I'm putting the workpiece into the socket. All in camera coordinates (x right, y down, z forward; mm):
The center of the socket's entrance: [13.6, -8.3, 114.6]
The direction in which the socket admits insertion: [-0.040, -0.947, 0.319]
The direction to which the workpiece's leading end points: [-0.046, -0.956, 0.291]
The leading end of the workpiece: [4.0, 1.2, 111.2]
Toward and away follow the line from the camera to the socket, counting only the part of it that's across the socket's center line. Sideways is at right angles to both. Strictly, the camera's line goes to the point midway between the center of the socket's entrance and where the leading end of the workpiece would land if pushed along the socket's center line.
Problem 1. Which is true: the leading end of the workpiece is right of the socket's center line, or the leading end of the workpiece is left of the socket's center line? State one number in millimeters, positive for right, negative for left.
-10

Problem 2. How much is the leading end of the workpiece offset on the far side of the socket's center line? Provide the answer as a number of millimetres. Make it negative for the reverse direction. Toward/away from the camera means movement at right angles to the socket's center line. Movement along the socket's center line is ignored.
-1

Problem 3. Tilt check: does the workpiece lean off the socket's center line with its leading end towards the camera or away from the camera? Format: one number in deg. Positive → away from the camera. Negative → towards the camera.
-2
